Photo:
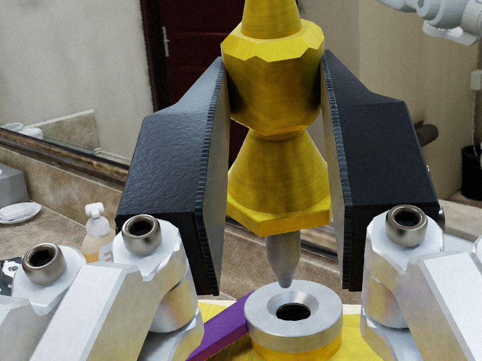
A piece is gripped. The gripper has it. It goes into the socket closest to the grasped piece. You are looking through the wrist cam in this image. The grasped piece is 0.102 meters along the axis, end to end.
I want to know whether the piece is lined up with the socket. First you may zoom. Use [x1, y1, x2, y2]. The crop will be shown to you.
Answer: [190, 170, 370, 350]
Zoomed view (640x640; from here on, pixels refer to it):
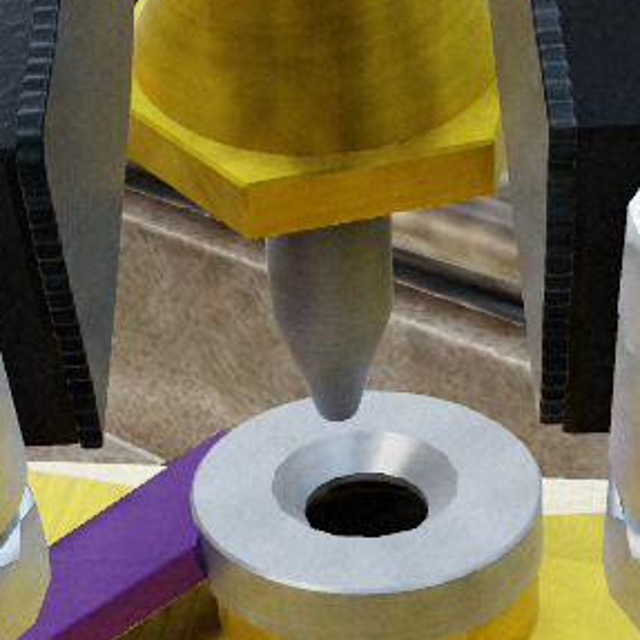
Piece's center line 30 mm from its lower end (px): (322, 125)
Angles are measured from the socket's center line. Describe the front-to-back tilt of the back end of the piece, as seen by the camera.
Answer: Leaning toward the camera
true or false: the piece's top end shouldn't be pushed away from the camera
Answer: false
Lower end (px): (337, 406)
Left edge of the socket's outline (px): (278, 485)
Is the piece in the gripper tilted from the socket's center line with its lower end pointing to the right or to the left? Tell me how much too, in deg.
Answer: 0°
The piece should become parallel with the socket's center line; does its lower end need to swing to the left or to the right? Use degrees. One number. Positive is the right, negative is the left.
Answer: 0
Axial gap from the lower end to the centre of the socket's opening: 7.5 mm
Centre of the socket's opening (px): (364, 482)
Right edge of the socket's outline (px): (451, 478)
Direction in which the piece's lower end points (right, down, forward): [0.08, 0.81, 0.57]
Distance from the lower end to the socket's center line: 1.9 mm
